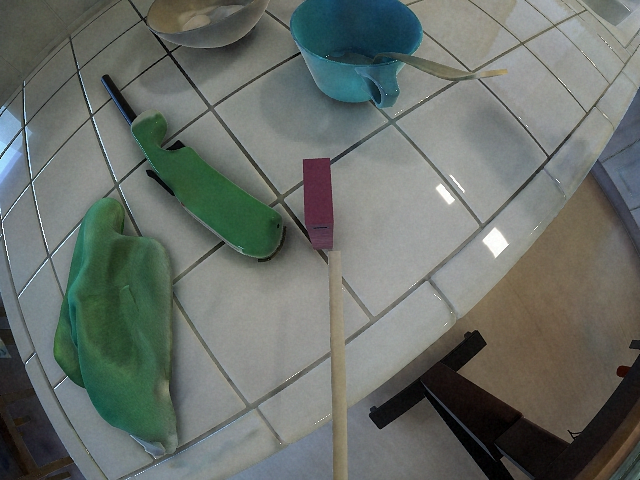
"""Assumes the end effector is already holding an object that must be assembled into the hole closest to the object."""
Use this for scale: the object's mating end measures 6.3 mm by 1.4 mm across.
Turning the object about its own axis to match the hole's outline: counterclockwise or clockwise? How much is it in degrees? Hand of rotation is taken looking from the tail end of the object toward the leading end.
Hard to tell from this view: probably between 4 degrees clockwise and 33 degrees counterclockwise. I'd look again from closer, or from another side.

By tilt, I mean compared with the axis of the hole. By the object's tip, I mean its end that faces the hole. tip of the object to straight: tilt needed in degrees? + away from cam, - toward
-16°

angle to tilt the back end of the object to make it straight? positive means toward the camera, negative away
-16°

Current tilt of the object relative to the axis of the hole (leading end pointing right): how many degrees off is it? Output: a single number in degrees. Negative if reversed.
1
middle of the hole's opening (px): (320, 227)
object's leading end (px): (334, 251)
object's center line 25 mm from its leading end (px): (335, 300)
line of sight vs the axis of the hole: 77 degrees
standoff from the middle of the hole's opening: 12.2 mm
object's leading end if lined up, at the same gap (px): (321, 251)
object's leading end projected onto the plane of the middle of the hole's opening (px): (332, 227)
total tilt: 16 degrees
